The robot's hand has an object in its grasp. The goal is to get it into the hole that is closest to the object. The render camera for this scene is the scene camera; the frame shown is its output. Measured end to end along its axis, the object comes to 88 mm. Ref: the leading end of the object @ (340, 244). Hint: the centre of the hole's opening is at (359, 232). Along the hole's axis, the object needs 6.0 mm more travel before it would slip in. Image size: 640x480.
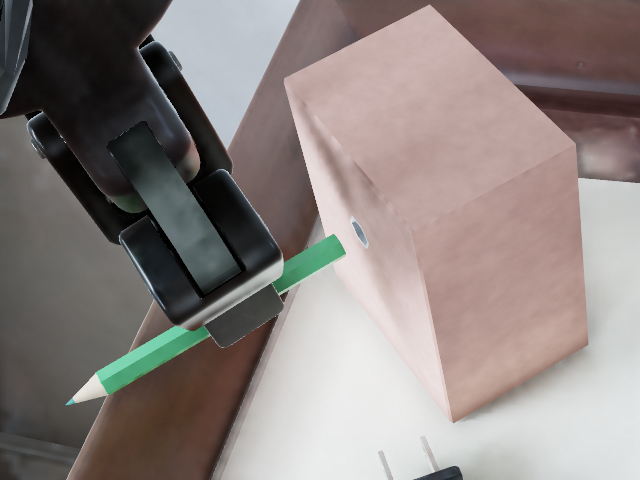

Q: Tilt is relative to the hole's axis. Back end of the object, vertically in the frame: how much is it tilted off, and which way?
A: 2°, down

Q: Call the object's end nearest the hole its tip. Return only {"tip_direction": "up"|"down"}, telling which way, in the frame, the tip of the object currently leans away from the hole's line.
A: {"tip_direction": "up"}

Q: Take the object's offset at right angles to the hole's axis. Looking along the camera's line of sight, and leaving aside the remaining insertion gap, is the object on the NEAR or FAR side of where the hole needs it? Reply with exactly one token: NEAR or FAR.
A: FAR

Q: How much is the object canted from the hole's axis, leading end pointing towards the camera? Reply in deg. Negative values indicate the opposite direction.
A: 5

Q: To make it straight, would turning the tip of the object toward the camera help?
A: No
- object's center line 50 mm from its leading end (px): (186, 334)
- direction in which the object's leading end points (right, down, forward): [0.86, -0.50, 0.11]
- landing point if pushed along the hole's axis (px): (358, 234)
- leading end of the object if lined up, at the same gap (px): (341, 242)
